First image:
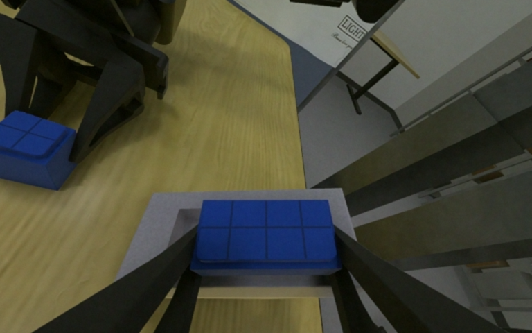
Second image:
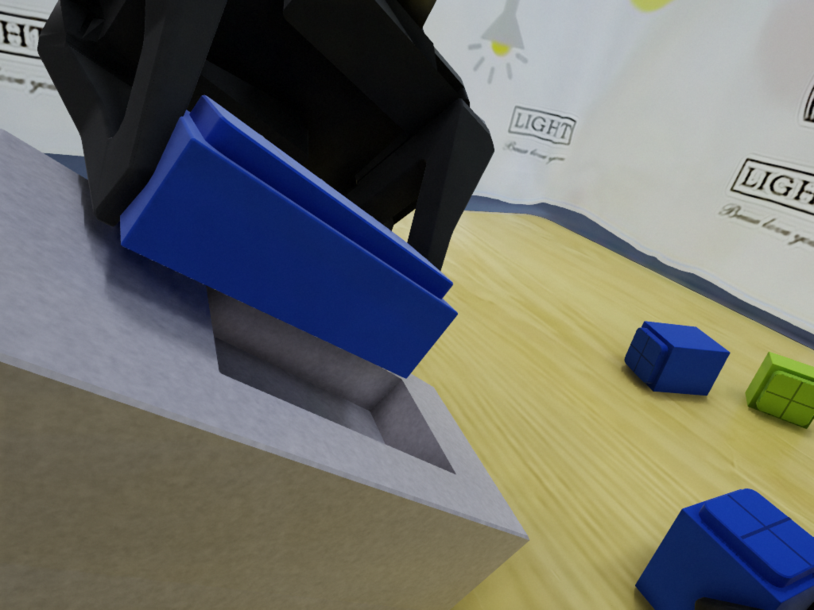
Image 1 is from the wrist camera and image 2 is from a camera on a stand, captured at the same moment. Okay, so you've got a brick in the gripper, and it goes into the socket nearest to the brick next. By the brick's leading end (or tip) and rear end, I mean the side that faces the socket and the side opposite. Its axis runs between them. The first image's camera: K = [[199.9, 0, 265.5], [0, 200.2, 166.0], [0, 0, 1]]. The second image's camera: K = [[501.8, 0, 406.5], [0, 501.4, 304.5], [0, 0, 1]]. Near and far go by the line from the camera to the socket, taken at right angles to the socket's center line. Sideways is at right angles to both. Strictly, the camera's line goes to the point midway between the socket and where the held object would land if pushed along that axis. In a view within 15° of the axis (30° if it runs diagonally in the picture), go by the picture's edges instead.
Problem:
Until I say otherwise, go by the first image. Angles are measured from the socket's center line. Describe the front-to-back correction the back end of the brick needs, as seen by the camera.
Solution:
Leaning away from the camera
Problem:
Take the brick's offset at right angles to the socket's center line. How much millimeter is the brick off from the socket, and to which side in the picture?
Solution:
19.1 mm to the right
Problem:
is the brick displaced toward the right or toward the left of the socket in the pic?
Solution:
toward the right
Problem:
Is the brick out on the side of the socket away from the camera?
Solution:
No
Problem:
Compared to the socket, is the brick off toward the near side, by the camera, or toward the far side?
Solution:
Toward the near side, 15.8 mm.
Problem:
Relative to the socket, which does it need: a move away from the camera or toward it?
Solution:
away
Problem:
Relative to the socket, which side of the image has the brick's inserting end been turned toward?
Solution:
Left
